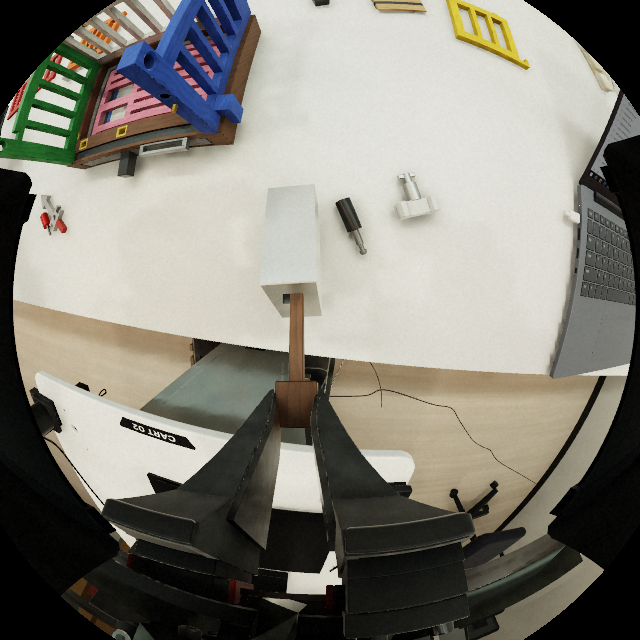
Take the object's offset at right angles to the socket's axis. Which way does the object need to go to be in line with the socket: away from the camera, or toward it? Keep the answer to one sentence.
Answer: It needs to go away from the camera.

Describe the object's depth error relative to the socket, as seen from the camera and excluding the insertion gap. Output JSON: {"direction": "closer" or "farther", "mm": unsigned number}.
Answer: {"direction": "closer", "mm": 8}

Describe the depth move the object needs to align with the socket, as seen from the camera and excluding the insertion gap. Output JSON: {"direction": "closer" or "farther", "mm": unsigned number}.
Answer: {"direction": "farther", "mm": 8}

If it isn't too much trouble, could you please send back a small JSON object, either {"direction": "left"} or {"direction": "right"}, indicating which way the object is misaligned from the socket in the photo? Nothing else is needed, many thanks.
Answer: {"direction": "right"}

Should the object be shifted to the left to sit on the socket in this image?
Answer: Yes
